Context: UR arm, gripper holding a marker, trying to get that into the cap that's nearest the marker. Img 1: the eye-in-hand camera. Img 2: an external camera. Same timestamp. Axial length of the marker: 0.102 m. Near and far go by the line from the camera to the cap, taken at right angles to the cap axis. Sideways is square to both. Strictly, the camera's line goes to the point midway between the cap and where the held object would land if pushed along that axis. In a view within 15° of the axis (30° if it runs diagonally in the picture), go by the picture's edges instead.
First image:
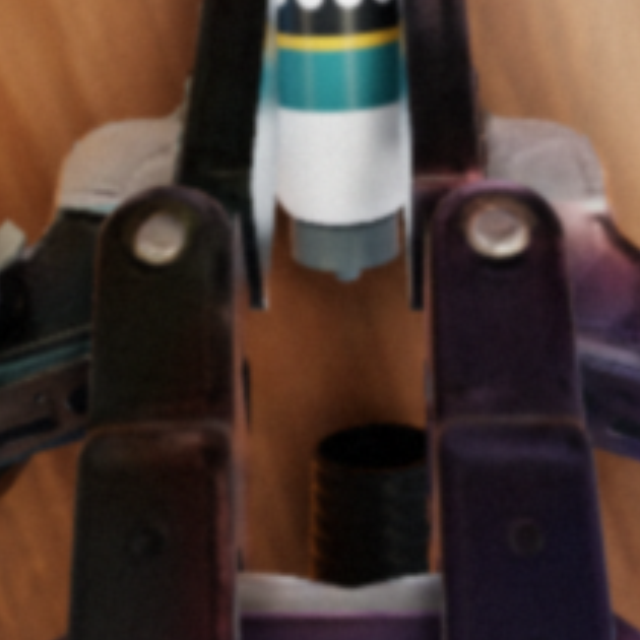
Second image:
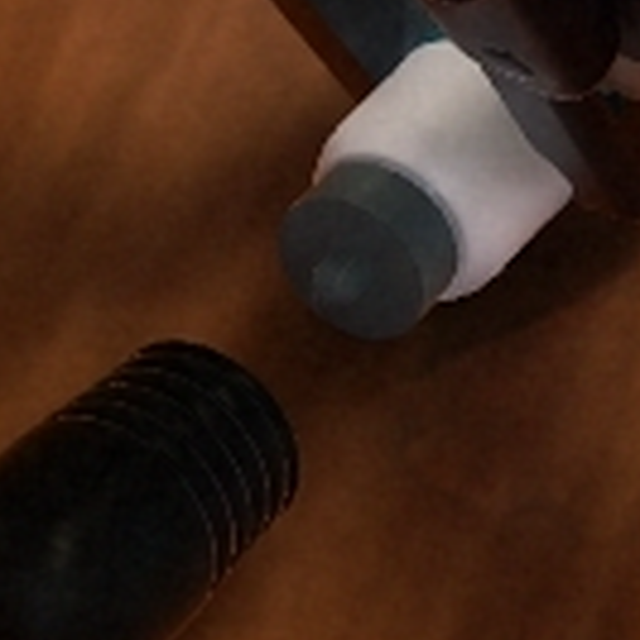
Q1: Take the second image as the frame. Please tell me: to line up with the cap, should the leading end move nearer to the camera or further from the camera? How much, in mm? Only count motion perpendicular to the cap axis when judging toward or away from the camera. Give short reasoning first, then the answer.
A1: The second image: leading end at (323, 296), cap at (206, 435)
The first image: leading end at (347, 280), cap at (376, 446)
Let g be the gap along the axis, d the offset away from the second image's camera, and s the offset downward in the second image
s ≈ -1.7 mm
In the second image it looks 13.3 mm out along the axis: 0.73 g - 0.68 d = 13.3
In the first image it looks 18.8 mm out along the axis: 0.93 g + 0.32 d + 0.19 s = 18.8
Solving: g = 19.9 mm, d = 1.8 mm
=> 1.8 mm nearer

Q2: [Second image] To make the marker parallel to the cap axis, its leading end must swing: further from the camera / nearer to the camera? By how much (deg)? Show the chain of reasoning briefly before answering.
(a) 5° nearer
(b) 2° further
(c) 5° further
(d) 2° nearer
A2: Leading end at (323, 296)
20 mm back along its center line: (462, 154)
If it were straight, that would be at (458, 173)
The difference has a component of 16.9 px nearer to the camera
At about 9.86 px/mm, that's 16.9 / 9.86 = 1.7 mm
Its rear end leans asin(1.7 / 20) = 5° that way, so its leading end points further from the camera
=> a

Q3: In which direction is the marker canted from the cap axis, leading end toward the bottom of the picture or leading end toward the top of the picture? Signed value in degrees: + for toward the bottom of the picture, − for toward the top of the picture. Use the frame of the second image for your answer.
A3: 3
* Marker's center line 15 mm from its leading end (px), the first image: (341, 158)
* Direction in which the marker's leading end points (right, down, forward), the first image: [0.05, 0.98, 0.19]
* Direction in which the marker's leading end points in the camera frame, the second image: [-0.61, 0.60, -0.53]
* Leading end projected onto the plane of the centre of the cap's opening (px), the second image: (176, 430)
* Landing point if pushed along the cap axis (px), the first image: (356, 445)

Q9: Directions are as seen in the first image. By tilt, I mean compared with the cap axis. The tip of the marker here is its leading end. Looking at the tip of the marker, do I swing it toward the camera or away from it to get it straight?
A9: Toward

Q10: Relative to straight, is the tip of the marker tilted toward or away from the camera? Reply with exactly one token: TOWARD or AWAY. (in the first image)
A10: AWAY
